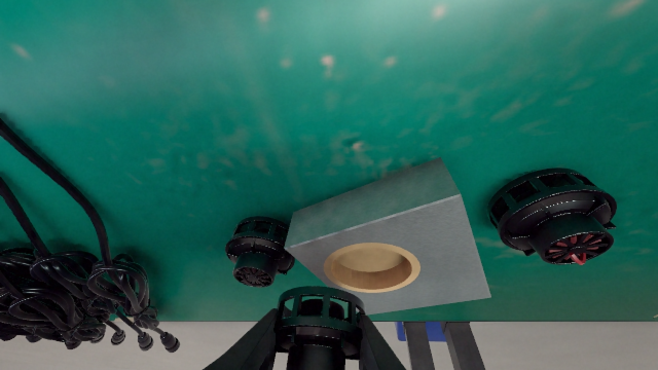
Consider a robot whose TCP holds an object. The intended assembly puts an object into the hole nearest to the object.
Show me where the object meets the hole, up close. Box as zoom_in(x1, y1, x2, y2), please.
zoom_in(180, 70, 480, 370)
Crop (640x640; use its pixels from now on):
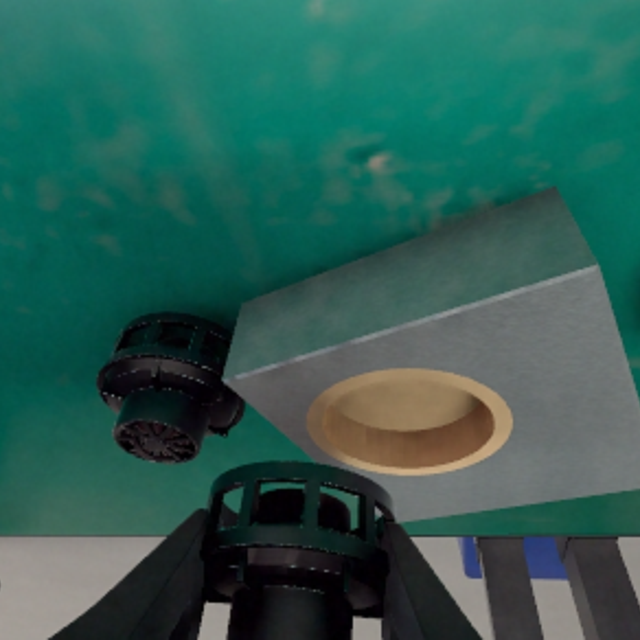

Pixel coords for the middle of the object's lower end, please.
(301, 502)

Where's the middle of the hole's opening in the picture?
(406, 428)

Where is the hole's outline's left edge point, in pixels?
(322, 425)

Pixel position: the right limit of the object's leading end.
(394, 507)

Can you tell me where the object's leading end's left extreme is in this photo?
(212, 496)

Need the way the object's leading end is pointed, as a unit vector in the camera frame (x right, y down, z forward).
[0.07, -0.66, 0.75]

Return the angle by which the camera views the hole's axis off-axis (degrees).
61.0 deg

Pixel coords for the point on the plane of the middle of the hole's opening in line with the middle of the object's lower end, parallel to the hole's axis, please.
(308, 426)

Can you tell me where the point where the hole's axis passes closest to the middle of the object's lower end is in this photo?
(412, 507)

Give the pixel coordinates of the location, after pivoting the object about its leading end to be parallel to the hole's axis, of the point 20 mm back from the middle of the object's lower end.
(291, 620)

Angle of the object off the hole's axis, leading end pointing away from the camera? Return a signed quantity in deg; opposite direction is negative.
-0.9

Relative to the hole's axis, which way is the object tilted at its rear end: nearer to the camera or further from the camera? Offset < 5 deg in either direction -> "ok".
ok

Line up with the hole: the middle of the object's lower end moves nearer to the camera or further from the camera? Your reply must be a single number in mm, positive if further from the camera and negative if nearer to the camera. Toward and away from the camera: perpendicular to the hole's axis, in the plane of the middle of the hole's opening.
-0.6

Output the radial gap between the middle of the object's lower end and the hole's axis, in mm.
22.8 mm
